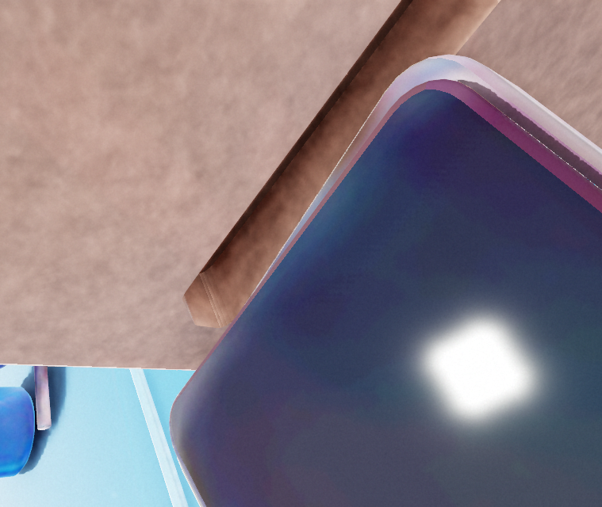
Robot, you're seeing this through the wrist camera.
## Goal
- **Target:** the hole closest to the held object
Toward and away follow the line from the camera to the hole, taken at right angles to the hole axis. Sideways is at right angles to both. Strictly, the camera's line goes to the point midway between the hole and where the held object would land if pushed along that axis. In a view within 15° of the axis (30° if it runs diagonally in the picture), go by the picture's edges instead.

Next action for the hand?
Tilt the held object's rear end 8 deg to the left and 5 deg toward the viewer, pivoting on its leading end. Move the held object 15 mm to the right. Then guide it straight in.
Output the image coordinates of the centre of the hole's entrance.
(324, 162)
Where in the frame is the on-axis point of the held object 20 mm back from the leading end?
(350, 370)
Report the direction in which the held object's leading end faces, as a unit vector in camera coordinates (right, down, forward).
[-0.53, -0.68, 0.51]
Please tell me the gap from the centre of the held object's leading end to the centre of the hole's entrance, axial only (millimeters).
13
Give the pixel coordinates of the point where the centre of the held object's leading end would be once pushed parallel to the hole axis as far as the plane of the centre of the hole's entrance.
(244, 209)
